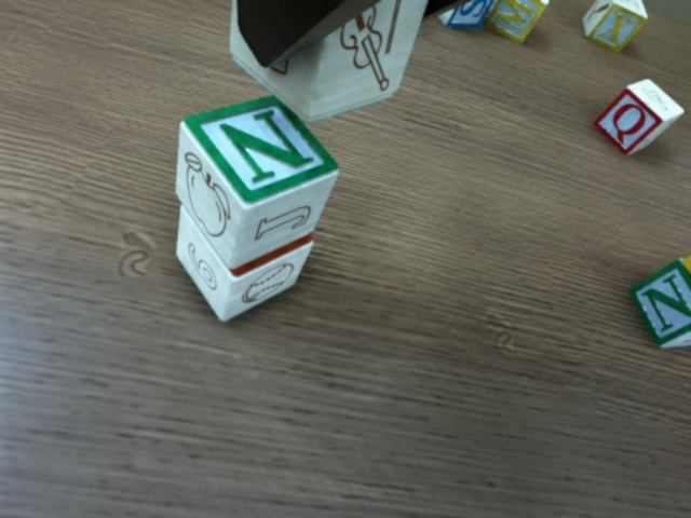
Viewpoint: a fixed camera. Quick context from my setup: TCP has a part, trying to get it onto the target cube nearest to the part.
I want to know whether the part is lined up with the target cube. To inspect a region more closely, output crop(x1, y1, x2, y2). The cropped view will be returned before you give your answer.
crop(130, 0, 460, 330)
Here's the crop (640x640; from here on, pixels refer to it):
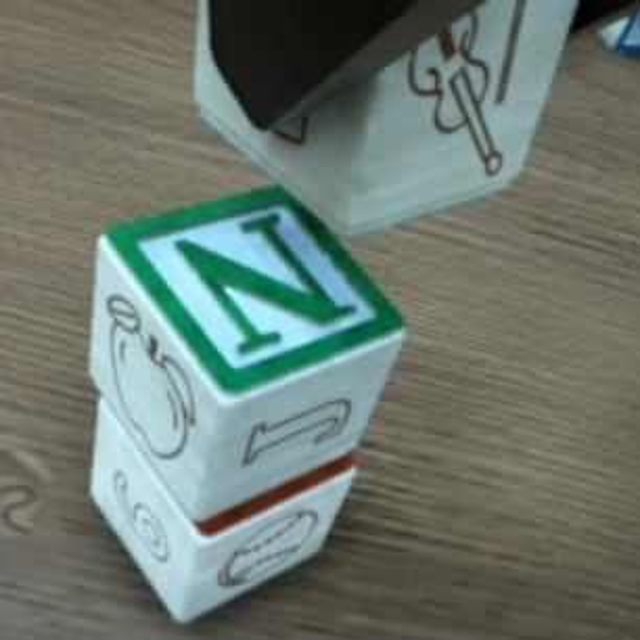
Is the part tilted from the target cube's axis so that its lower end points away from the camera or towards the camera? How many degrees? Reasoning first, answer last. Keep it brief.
Lower end at [357, 150]
10 mm back along its center line: [373, 72]
If it were straight, that would be at [380, 79]
The difference has a component of 5.6 px away from the camera
At about 4.77 px/mm, that's 5.6 / 4.77 = 1.2 mm
Its tail end leans asin(1.2 / 10) = 7° that way, so its lower end points towards the camera
Answer: 7° towards
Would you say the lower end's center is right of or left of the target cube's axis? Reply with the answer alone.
Right
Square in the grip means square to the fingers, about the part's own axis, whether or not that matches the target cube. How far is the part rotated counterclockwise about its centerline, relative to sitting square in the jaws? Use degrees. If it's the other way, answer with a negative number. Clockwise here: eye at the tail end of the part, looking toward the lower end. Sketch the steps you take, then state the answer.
Across its lower end, its midline runs from [286, 92] to [435, 212]
Square in the fingers, that would run from [284, 93] to [438, 212]
So it's rolled about 1° clockwise
Answer: -1
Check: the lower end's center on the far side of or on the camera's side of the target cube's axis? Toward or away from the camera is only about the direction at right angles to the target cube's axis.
Far side
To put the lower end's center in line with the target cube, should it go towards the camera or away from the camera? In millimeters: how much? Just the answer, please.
11.2 mm towards
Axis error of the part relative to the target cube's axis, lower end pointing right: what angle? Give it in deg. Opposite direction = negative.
+6
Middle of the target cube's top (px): [260, 277]
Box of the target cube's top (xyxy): [99, 180, 410, 395]
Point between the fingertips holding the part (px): [350, 80]
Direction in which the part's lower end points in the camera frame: [-0.23, 0.65, 0.73]
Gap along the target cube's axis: 15.1 mm
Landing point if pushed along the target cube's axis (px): [328, 240]
